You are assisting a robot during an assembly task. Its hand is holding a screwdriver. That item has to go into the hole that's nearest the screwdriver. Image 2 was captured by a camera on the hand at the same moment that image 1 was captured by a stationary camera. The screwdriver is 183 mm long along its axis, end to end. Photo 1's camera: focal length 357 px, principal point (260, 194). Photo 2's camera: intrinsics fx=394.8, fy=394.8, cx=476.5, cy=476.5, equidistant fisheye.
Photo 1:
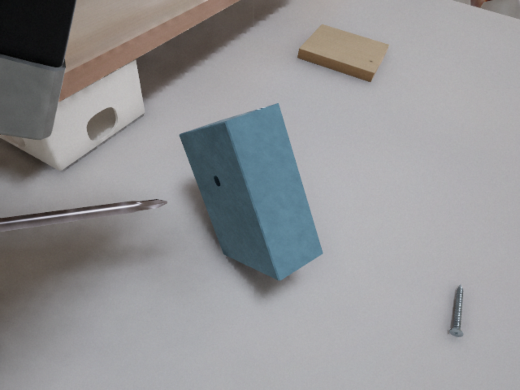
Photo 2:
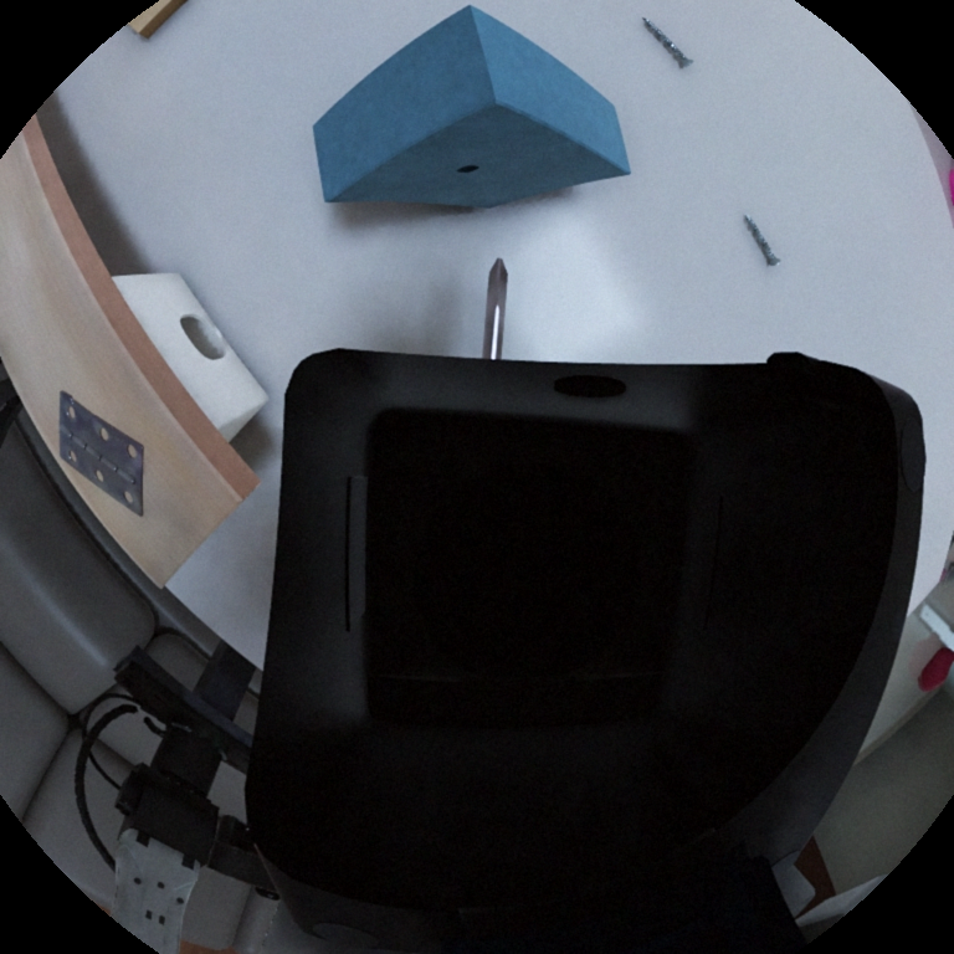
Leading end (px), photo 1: (167, 202)
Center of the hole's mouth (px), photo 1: (217, 181)
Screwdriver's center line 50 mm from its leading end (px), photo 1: (33, 220)
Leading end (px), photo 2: (499, 258)
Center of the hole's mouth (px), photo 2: (467, 169)
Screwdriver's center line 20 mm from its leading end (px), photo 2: (493, 333)
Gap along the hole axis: 27.3 mm
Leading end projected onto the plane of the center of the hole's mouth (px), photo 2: (480, 161)
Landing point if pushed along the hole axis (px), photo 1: (220, 179)
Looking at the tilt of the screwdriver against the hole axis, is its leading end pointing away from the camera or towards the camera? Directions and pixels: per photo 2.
Away
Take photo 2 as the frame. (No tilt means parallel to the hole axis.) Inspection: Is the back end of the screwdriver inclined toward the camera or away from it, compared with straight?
The back end is inclined 8° toward the camera.
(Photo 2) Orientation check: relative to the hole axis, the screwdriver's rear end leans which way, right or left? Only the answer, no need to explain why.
Left
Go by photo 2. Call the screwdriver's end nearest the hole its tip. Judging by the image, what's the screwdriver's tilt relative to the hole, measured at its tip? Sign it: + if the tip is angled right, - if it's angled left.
14°
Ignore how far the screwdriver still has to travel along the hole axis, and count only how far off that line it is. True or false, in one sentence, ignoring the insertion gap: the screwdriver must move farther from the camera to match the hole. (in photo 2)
True, it must move farther from the camera.
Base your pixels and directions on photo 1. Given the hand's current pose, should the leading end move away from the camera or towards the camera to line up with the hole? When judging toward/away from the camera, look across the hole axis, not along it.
Away
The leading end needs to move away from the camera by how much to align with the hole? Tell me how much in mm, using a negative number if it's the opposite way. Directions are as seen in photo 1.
5.6
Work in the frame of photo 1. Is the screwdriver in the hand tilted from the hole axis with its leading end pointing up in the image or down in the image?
Down
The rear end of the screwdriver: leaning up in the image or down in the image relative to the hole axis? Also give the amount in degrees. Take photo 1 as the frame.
Up, 15°
